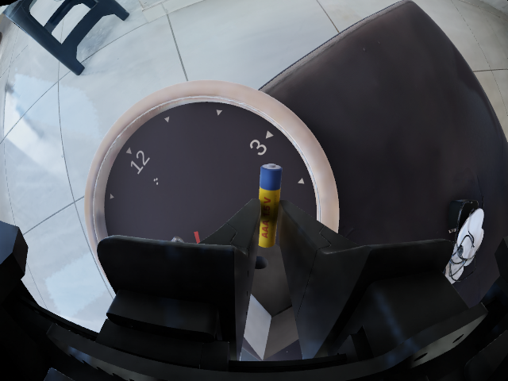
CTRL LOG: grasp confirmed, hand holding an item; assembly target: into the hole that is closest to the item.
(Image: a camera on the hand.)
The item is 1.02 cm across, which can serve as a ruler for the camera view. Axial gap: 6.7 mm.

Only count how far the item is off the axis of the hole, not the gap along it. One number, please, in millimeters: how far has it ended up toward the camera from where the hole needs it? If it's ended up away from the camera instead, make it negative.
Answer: -9.3 mm
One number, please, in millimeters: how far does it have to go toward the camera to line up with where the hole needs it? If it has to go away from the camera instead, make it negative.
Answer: +9.3 mm
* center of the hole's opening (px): [258, 262]
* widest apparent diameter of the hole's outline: 21 px
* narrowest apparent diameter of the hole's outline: 13 px
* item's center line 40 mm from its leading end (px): [271, 173]
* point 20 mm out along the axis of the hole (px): [260, 230]
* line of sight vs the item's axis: 55°
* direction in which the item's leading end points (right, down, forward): [-0.04, 0.93, 0.37]
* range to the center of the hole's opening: 11.9 cm
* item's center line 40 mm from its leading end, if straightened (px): [271, 173]
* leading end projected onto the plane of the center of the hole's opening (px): [264, 252]
